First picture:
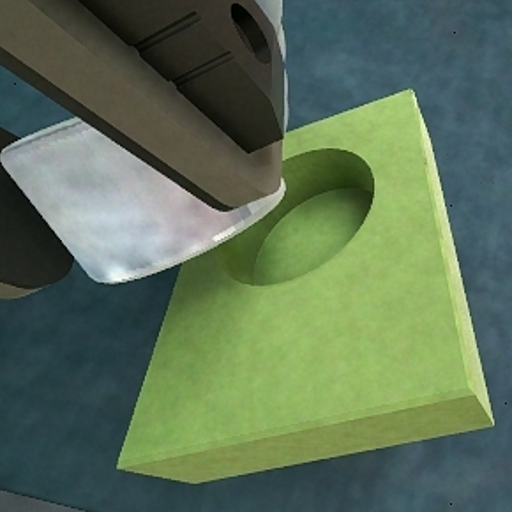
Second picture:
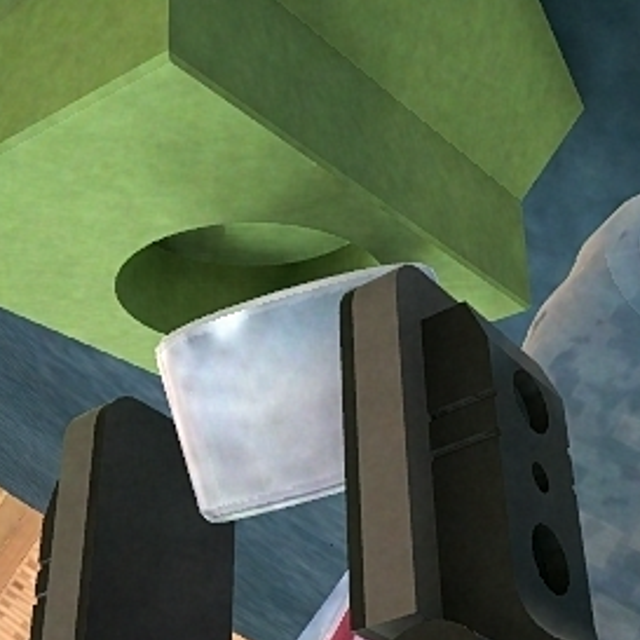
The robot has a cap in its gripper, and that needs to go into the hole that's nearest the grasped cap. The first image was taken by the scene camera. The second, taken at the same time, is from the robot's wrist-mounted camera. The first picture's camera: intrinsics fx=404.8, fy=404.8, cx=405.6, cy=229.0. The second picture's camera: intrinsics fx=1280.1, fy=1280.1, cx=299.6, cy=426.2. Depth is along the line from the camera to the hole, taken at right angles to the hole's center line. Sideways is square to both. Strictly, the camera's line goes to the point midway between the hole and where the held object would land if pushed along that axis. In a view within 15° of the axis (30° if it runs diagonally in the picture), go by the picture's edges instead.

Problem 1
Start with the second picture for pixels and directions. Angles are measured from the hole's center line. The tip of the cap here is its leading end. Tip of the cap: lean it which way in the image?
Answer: Right
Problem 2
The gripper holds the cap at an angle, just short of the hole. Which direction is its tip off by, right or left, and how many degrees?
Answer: Left, 15 degrees
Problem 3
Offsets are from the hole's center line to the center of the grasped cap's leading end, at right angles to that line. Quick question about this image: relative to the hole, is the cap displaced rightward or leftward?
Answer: It's displaced rightward.
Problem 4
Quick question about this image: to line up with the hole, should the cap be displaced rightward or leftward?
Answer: It should be displaced leftward.
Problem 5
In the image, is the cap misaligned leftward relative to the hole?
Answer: No
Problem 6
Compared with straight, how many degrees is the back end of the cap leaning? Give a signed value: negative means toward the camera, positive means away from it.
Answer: +20°
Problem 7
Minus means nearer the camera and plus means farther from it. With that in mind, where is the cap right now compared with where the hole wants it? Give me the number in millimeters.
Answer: -14 mm
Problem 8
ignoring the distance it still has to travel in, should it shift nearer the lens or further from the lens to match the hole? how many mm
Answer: further from the lens, 14 mm
